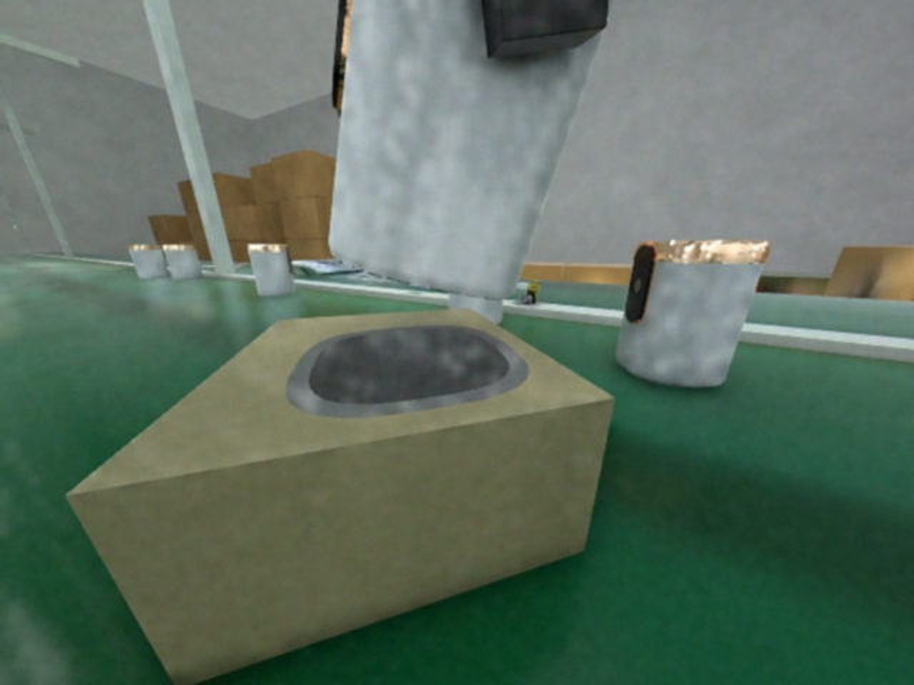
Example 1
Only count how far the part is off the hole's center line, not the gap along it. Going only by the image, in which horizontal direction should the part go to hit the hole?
Leftward

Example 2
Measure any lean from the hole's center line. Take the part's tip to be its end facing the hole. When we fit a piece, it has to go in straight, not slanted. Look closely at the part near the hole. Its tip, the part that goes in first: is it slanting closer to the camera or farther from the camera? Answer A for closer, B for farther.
B

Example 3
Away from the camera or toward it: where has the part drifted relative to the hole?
Away from it

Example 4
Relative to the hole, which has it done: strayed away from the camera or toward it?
away

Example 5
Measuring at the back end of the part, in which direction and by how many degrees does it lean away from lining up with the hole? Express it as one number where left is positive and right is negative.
-15°

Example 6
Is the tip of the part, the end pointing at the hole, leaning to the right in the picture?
No

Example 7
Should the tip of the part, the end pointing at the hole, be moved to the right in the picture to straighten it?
Yes
